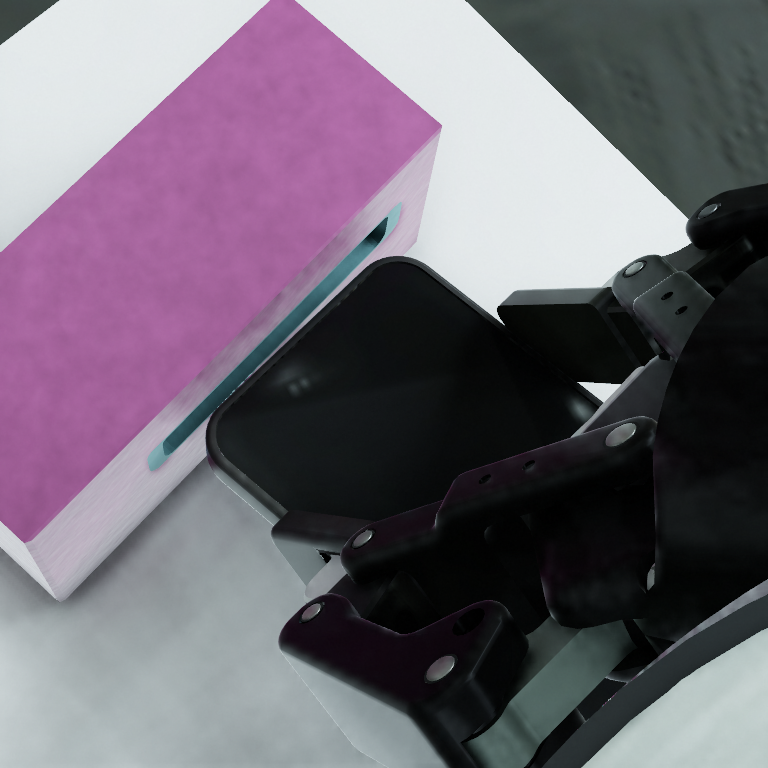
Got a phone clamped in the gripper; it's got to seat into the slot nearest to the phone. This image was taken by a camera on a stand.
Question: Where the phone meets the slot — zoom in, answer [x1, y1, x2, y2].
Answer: [50, 120, 490, 560]
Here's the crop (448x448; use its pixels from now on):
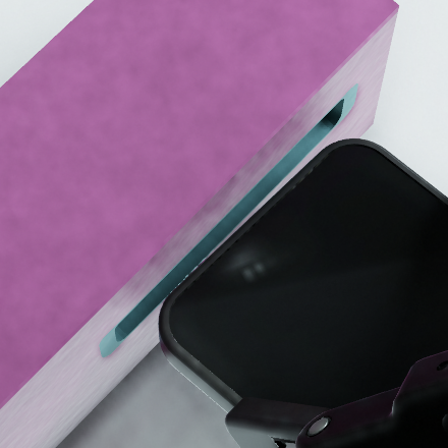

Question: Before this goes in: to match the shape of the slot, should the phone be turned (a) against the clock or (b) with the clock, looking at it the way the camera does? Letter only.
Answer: a

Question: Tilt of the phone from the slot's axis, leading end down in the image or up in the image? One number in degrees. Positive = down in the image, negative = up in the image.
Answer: 2.3

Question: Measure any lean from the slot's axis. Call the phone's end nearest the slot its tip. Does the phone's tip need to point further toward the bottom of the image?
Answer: No

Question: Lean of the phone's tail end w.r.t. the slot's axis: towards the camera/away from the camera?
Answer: Towards

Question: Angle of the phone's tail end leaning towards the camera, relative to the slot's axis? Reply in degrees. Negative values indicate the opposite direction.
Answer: 6.5

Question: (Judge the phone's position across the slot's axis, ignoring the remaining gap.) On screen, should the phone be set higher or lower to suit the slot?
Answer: lower
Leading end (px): [247, 227]
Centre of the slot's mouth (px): [231, 220]
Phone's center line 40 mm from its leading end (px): [387, 342]
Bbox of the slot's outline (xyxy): [114, 96, 344, 345]
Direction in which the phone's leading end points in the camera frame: [-0.75, -0.61, 0.26]
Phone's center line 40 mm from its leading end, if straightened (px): [385, 350]
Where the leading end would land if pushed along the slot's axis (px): [234, 215]
